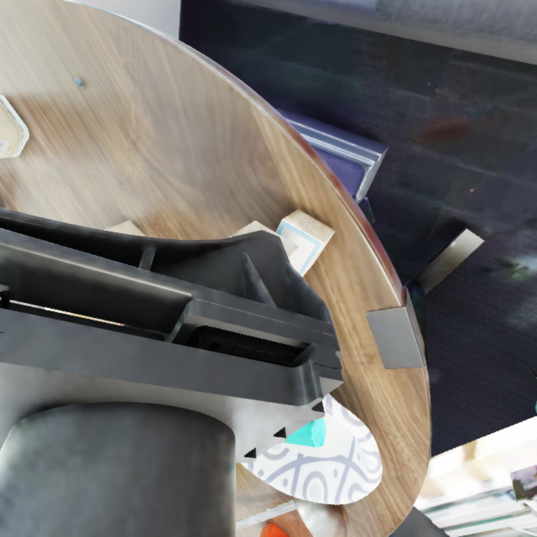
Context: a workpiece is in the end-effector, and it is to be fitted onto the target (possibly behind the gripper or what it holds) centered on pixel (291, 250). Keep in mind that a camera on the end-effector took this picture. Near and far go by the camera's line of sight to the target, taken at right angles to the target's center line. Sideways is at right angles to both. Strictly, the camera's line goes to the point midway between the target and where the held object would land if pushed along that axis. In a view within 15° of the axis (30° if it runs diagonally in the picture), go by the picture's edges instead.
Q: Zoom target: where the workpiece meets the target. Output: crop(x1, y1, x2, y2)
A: crop(190, 190, 350, 350)
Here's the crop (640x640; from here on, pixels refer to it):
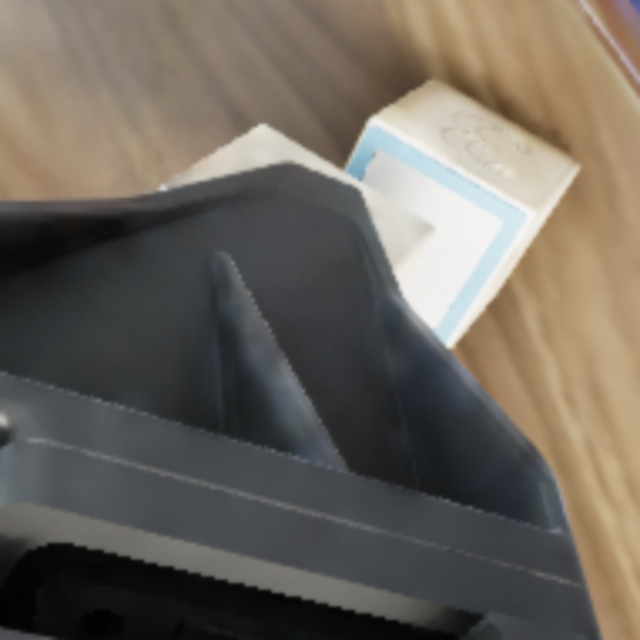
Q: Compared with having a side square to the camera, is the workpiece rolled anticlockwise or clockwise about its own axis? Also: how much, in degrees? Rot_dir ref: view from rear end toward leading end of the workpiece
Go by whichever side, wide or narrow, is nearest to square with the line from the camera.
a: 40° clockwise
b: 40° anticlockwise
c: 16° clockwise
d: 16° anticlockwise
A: d
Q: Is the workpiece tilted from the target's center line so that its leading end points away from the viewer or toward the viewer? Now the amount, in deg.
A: toward, 1°
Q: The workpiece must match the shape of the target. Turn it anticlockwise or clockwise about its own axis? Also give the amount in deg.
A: clockwise, 1°
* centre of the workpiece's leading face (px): (311, 250)
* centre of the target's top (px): (406, 242)
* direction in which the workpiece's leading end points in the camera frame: [0.39, -0.44, 0.81]
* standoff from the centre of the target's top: 9.5 mm
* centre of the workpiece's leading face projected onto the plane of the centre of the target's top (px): (335, 228)
